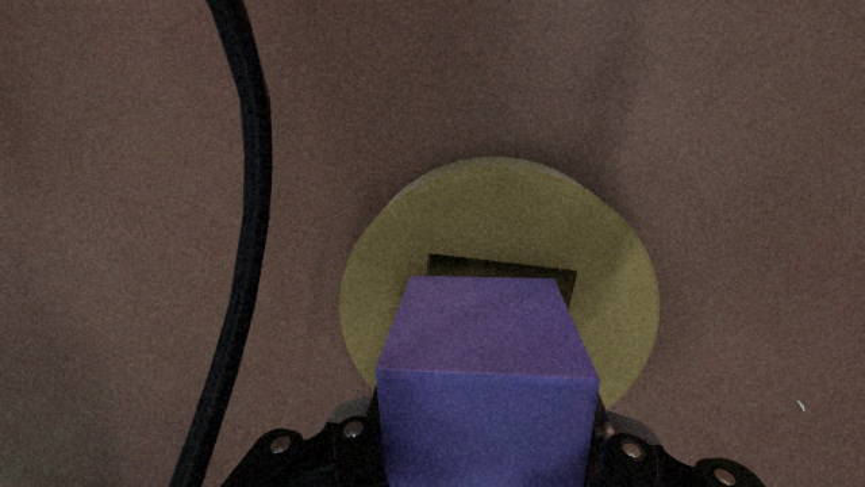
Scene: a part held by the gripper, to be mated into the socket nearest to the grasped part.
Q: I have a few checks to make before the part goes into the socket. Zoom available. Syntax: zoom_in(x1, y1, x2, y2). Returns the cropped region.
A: zoom_in(340, 170, 640, 470)
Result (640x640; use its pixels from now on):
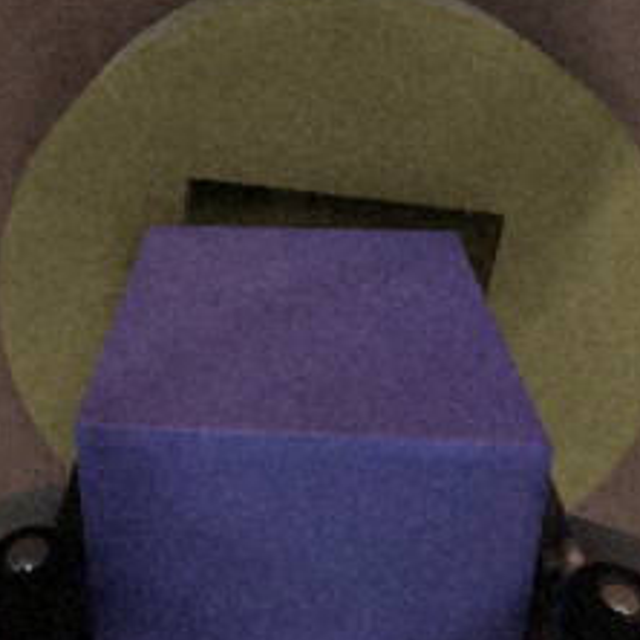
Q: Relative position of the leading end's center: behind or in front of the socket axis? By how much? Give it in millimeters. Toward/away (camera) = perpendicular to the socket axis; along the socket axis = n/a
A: behind, 0.1 mm
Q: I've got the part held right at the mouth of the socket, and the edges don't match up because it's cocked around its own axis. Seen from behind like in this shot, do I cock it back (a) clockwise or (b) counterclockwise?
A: a
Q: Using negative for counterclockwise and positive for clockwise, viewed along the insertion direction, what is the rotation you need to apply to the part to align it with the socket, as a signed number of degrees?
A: +7°
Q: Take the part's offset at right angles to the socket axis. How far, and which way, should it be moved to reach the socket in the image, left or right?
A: 5.6 mm right
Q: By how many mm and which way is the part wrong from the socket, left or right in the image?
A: 5.6 mm left
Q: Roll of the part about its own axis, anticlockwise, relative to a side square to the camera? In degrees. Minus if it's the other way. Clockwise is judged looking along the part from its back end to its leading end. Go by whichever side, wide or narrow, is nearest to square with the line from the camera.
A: -2
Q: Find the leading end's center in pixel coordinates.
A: [296, 358]
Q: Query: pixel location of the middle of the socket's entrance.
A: [321, 334]
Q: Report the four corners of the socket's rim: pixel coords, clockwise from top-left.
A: [186, 177], [506, 214], [443, 475], [164, 435]
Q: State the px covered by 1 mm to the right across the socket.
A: 4.6
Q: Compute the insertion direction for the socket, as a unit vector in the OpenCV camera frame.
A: [0.11, -0.34, 0.93]
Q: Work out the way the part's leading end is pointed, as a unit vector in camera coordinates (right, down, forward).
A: [0.11, -0.35, 0.93]
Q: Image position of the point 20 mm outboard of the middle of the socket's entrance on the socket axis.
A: [326, 390]
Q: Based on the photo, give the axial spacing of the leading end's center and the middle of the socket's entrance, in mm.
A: 8.9 mm
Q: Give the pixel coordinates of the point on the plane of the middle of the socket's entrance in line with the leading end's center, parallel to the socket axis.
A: [296, 335]
